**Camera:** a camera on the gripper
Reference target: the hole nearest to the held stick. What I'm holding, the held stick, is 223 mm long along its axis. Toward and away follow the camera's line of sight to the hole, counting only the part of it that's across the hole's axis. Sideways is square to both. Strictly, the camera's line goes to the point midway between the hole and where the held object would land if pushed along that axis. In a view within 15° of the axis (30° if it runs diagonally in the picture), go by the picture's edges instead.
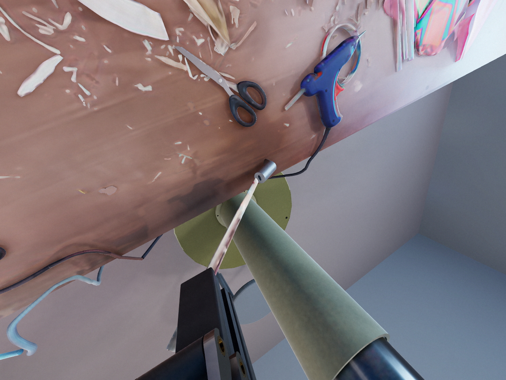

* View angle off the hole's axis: 42 deg

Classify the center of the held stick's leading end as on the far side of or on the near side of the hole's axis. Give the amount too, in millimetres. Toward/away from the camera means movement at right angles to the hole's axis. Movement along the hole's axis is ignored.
Hard to tell from this view: somewhere between 4 mm to the near side and 6 mm to the far side. I'd look again from closer, or from another side.

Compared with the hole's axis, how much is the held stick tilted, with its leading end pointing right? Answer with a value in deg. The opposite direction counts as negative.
-9

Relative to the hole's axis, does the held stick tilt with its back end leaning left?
No
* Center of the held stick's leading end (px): (256, 180)

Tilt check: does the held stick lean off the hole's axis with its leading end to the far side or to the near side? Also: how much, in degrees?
16 deg to the far side

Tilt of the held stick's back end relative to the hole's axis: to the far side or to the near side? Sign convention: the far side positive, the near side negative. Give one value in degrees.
-16
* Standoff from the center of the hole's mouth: 11 mm
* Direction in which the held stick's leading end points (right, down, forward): [0.23, -0.48, 0.85]
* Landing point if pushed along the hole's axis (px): (260, 176)
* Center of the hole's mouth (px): (259, 177)
